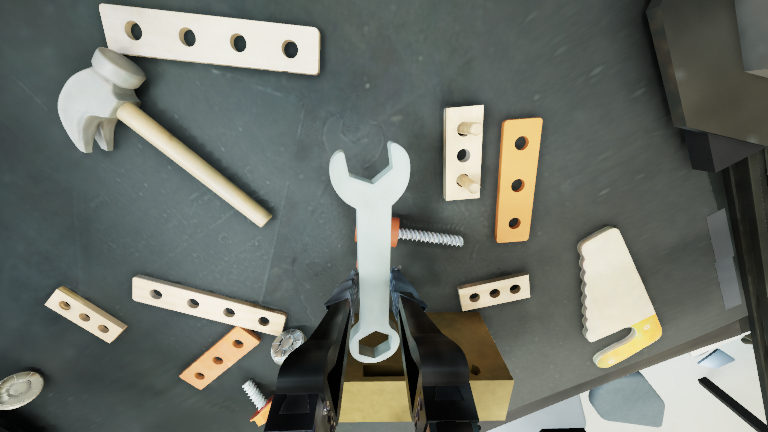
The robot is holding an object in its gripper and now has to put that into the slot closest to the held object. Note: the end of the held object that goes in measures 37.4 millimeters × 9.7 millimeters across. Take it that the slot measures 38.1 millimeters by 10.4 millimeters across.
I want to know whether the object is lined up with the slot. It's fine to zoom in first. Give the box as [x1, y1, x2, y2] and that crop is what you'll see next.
[280, 180, 520, 420]
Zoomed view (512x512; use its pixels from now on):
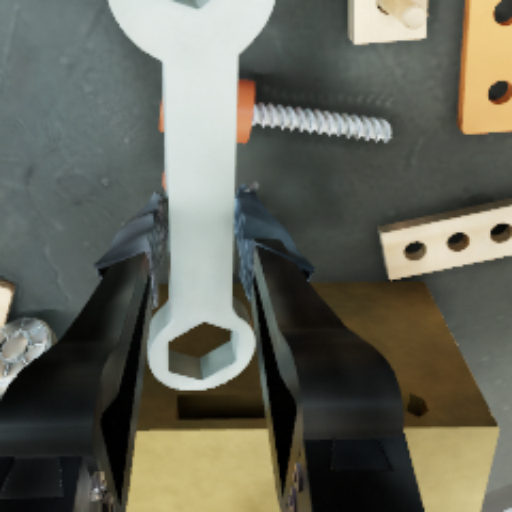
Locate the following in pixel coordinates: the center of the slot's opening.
(225, 406)
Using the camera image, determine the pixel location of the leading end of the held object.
(201, 378)
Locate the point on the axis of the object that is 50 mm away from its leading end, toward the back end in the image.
(199, 271)
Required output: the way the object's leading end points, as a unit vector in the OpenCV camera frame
[-0.01, 0.92, 0.39]
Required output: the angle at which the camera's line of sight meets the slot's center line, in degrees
39 degrees
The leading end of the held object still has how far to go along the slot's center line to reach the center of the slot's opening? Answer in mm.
20.7 mm
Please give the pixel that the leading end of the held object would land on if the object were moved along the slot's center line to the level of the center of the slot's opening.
(202, 419)
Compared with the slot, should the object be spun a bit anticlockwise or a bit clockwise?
clockwise
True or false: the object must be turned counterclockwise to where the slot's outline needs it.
False
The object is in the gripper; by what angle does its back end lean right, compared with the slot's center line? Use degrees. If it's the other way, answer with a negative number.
0
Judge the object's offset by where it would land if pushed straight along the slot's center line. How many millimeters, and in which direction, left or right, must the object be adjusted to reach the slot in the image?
9.0 mm, right
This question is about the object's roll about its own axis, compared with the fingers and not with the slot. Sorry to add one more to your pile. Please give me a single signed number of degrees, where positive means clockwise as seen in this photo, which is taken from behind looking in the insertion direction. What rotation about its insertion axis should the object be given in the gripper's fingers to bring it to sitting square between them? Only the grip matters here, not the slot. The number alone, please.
10
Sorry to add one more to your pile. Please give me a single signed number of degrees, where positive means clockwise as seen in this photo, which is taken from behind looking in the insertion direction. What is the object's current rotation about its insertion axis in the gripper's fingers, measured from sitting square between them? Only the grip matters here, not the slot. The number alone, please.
-10
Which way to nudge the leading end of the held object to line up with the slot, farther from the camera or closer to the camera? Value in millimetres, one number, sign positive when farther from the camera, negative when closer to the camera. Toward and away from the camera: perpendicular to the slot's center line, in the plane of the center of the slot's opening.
5.1
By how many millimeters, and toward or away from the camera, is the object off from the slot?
5.1 mm toward the camera.
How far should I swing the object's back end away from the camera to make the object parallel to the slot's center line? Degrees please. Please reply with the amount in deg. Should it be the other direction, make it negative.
3
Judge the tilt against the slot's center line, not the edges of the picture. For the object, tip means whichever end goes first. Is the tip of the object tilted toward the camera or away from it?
away
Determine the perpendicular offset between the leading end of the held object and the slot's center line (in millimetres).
10.4 mm
